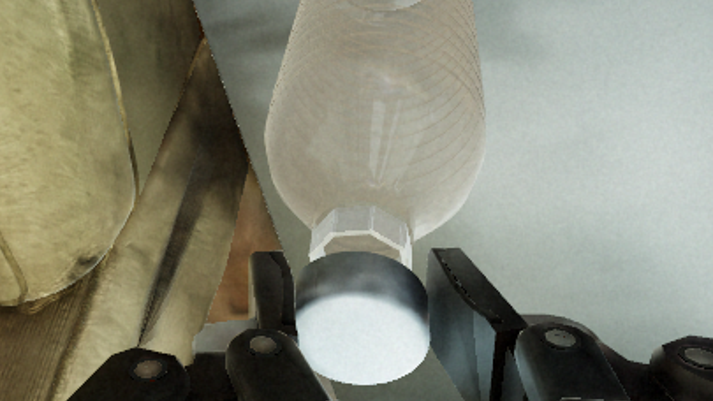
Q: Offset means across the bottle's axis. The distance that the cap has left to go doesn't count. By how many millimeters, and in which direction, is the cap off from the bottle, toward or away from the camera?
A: 2.9 mm toward the camera
